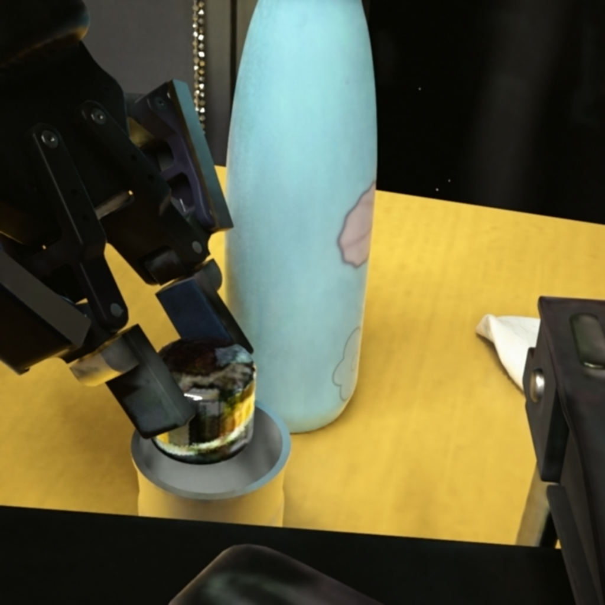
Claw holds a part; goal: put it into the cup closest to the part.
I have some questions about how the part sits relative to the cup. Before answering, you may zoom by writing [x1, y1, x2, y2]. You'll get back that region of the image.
[50, 280, 320, 550]
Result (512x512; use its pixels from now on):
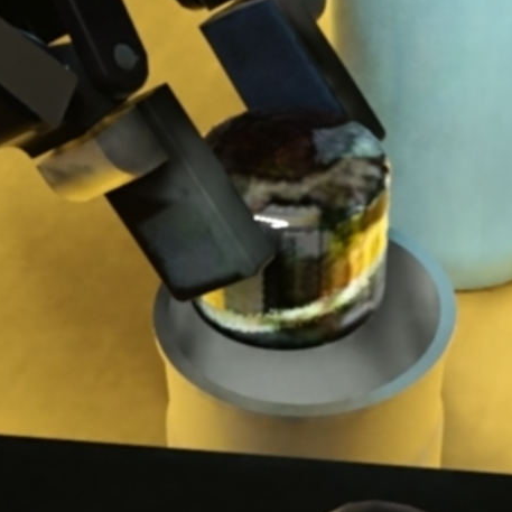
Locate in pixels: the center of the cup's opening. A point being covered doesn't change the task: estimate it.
(305, 310)
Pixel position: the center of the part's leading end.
(286, 285)
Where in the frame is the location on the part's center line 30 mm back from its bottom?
(286, 161)
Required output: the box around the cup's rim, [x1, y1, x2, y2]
[170, 223, 441, 407]
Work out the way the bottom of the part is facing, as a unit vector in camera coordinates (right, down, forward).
[-0.05, 0.83, 0.55]
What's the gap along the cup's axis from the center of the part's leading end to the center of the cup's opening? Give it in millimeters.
3 mm
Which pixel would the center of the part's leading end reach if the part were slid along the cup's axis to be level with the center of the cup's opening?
(286, 296)
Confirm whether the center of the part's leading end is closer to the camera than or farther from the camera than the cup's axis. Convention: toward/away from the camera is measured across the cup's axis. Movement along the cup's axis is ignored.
Farther
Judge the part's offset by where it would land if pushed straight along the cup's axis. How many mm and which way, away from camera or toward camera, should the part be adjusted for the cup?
4 mm toward the camera.
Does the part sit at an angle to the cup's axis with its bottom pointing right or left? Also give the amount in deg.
0°
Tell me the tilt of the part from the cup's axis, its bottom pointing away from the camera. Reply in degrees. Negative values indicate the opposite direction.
0
